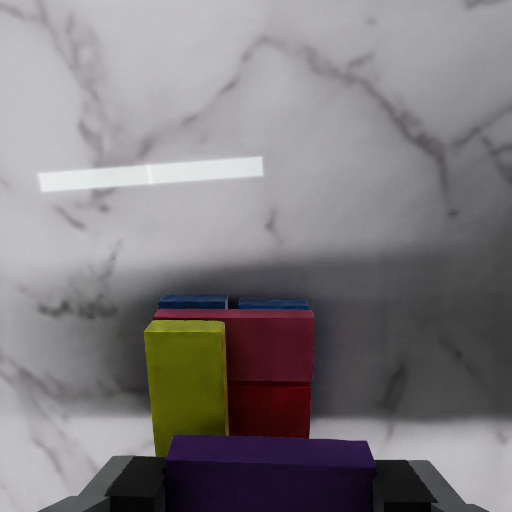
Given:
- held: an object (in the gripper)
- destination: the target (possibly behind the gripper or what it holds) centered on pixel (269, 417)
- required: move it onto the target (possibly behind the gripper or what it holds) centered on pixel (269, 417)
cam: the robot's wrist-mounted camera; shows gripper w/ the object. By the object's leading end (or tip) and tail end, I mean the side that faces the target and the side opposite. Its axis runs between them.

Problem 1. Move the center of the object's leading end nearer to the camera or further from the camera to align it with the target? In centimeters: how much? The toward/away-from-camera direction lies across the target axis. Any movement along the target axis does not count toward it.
0.03 cm further
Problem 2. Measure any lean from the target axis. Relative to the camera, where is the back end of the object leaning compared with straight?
Away from the camera
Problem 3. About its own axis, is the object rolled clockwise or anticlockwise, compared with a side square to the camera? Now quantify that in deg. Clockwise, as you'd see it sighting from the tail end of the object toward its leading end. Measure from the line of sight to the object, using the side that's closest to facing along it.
1.4° clockwise
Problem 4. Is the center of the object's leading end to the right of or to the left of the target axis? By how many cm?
0.02 cm left
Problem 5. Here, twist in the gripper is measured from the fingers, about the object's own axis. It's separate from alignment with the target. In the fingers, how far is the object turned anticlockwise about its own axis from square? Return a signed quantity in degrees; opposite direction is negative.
-1.7
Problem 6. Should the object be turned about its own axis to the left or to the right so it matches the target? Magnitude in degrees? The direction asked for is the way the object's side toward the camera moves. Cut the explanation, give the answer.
1.3° left
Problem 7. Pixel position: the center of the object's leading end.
(268, 469)
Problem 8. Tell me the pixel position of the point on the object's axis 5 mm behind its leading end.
(268, 490)
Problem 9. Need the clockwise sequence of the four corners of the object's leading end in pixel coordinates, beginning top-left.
(172, 432), (368, 439), (359, 504), (177, 497)
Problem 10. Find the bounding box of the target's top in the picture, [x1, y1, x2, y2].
[226, 385, 312, 448]
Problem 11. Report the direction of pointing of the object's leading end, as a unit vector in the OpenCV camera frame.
[0.03, -0.30, 0.95]
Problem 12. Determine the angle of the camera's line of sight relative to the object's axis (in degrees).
49.3
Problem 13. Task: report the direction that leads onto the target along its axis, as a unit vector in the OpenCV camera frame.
[0.03, -0.23, 0.97]
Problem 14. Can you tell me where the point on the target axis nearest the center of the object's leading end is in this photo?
(269, 470)
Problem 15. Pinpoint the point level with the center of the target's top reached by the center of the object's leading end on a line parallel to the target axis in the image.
(268, 416)
